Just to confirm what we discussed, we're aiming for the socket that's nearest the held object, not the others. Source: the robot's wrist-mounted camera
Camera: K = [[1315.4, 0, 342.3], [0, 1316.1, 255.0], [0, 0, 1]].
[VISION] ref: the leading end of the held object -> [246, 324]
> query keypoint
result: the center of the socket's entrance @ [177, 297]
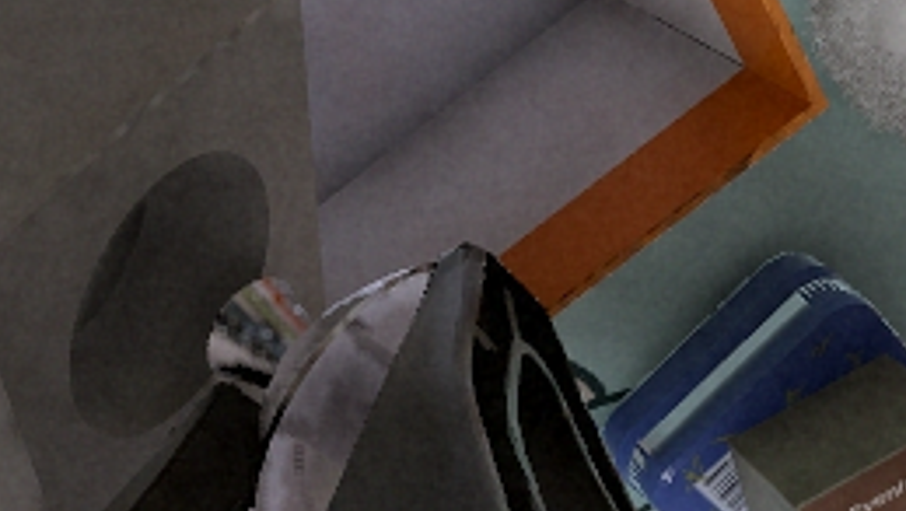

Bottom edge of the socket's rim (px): [106, 437]
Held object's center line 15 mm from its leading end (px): [339, 390]
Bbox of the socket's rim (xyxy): [69, 151, 269, 438]
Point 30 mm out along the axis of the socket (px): [397, 406]
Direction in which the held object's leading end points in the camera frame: [-0.71, -0.44, 0.55]
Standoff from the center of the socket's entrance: 9.3 mm
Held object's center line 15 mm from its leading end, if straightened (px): [356, 379]
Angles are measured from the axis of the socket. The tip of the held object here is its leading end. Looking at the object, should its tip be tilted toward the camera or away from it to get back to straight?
toward
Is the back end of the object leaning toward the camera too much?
Yes
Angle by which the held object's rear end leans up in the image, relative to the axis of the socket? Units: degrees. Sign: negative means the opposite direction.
-7
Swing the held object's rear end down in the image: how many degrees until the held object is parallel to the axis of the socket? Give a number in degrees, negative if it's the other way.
-7
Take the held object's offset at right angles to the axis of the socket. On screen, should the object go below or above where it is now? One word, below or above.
below
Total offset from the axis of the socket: 0.8 mm
